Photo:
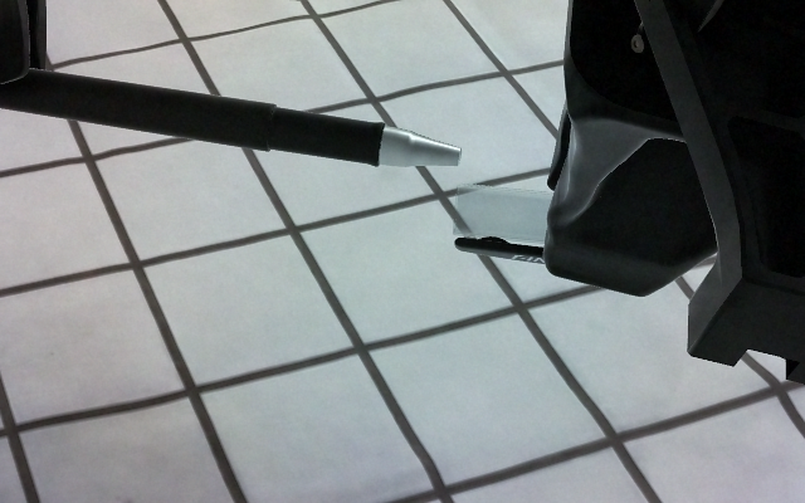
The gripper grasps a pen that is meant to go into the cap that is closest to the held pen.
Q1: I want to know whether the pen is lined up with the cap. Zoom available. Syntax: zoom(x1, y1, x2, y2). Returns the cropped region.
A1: zoom(300, 40, 530, 270)
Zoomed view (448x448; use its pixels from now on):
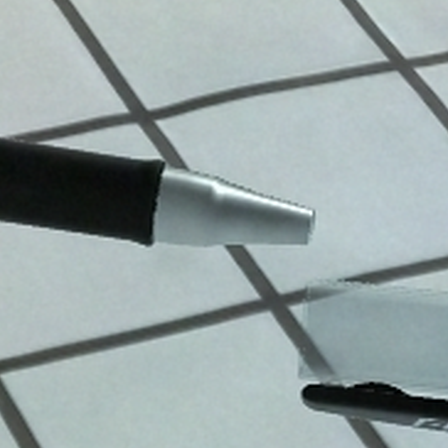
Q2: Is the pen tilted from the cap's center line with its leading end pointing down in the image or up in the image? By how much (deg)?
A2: down, 3°
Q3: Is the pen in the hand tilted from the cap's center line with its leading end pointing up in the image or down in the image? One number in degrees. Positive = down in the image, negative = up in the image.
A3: 3
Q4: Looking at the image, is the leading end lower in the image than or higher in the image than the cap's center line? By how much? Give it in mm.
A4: higher, 9.8 mm
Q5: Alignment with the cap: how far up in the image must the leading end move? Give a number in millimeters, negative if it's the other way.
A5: -9.8
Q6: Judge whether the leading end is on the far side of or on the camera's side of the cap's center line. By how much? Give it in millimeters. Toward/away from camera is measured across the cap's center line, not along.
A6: Unclear from this view: somewhere between 4.0 mm to the far side and 21.0 mm to the far side. I'd look again from closer, or from another side.
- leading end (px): (313, 227)
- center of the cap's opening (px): (303, 328)
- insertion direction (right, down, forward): [0.99, 0.10, -0.08]
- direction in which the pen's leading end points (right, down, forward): [0.99, 0.16, -0.07]
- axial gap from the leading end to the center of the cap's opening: 0.4 mm
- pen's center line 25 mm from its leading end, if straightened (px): (60, 204)
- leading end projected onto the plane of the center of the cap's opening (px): (318, 228)
